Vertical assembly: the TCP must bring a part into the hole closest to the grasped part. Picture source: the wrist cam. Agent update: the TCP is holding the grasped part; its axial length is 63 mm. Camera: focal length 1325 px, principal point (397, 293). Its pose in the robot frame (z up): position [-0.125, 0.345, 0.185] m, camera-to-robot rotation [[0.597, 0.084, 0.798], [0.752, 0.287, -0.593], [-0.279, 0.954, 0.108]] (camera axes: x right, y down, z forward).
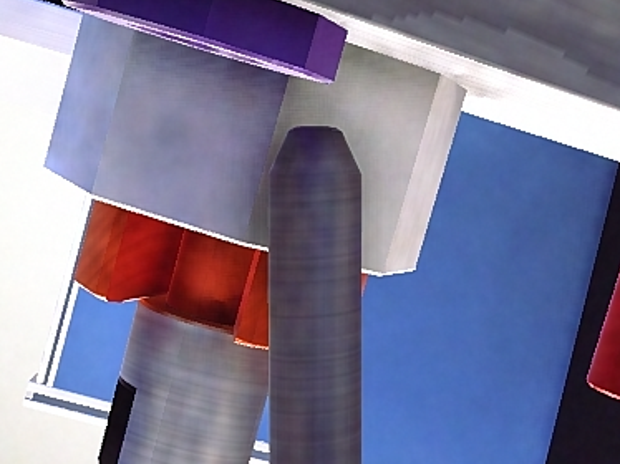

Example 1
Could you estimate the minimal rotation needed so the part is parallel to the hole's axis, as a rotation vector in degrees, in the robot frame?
[15, -7, 0]
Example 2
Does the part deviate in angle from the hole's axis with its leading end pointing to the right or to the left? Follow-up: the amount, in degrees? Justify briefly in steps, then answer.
Leading end at (314, 127)
20 mm back along its center line: (315, 395)
If it were straight, that would be at (243, 382)
The difference has a component of 71.2 px to the right
At about 13.23 px/mm, that's 71.2 / 13.23 = 5.4 mm
Its tail end leans asin(5.4 / 20) = 16° that way, so its leading end points to the left
Answer: Left, 16°
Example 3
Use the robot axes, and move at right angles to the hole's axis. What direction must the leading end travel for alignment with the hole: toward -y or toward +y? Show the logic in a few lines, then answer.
Move to the right ≈ -9.5 mm, along [0.70, 0.71, 0.00]
Move further from the camera ≈ -4.4 mm, along [0.71, -0.70, 0.00]
y: -9.5 × 0.71 + -4.4 × -0.7 = -3.7 mm
Answer: -y
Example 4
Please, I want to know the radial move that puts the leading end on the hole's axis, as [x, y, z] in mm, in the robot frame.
[-9.9, -3.6, 0.0]
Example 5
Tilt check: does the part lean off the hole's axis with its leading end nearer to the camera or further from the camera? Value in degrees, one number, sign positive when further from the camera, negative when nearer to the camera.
+5
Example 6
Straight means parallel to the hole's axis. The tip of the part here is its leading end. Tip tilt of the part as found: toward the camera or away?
As found, the tip is tilted 5° away from the camera.
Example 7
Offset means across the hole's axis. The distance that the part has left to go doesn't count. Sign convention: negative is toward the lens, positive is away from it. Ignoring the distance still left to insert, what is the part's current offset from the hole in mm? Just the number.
4.4
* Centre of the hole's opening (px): (199, 45)
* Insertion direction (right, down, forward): [0.28, -0.95, -0.11]
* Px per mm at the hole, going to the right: 14.6
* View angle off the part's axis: 86°
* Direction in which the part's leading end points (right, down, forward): [0.00, -1.00, -0.06]
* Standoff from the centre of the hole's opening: 3.3 mm
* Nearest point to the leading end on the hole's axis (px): (186, 90)
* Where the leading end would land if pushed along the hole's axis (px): (326, 84)
